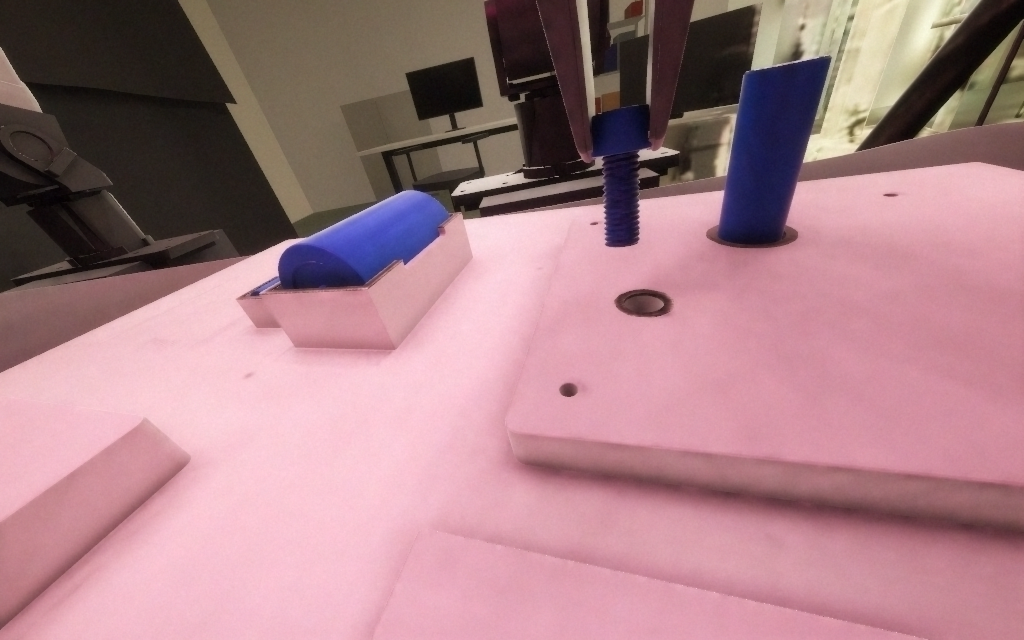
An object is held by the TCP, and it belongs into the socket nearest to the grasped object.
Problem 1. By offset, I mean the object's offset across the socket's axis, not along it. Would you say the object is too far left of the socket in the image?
Yes
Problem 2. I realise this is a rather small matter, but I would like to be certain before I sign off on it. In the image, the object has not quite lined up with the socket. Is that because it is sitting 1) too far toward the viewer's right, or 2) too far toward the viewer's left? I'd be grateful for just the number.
2
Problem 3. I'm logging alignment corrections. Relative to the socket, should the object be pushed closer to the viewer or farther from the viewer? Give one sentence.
It should be pushed closer to the viewer.
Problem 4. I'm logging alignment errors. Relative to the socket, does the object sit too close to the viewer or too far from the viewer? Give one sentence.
It sits too far from the viewer.
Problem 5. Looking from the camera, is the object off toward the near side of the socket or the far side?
Far side
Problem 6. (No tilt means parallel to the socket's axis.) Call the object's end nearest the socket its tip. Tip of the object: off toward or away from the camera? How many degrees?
Toward, 8.3°
